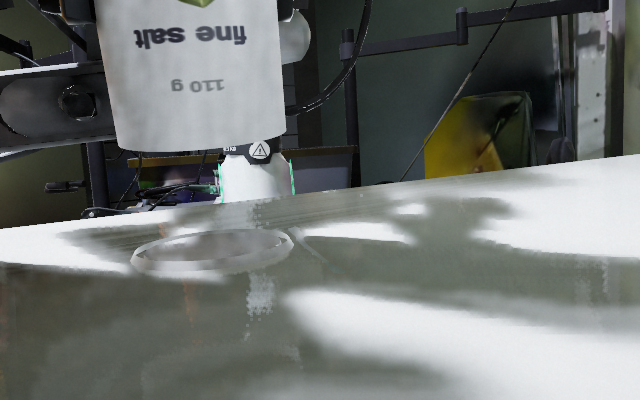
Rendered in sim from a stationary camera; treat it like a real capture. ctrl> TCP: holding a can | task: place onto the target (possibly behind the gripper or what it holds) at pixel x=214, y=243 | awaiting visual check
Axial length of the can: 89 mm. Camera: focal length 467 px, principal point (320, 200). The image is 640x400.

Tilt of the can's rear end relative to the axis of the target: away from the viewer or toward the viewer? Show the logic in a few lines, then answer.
If it were straight, the can would be seen about 92° from end-on
It's seen about 82° from end-on
Its rear end leans 92 - 82 = 10° toward the viewer, so its lower end points away from the viewer
Answer: Toward

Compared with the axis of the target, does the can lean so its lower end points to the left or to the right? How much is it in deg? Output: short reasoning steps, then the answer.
Lower end at (205, 135)
20 mm back along its center line: (194, 51)
If it were straight, that would be at (198, 52)
The difference has a component of 3.4 px to the left
At about 4.28 px/mm, that's 3.4 / 4.28 = 0.8 mm
Its rear end leans asin(0.8 / 20) = 2° that way, so its lower end points to the right
Answer: Right, 2°

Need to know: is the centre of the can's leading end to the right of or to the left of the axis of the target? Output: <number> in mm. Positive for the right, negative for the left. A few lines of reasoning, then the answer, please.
Lower end at (205, 135), target at (214, 243)
Gap along the axis ≈ 27.5 mm
Pushed straight on, it lands at (214, 243)
Its miss has a component of 0.3 px to the right
Scale that way ≈ 4.02 px/mm
Offset = 0.3 / 4.02 = 0.1 mm
Answer: 0.1

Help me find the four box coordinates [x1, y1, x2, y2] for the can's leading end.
[118, 123, 286, 151]

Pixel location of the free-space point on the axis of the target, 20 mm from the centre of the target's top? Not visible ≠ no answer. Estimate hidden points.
(207, 165)

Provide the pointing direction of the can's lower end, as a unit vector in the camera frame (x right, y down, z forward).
[0.05, 0.95, 0.29]
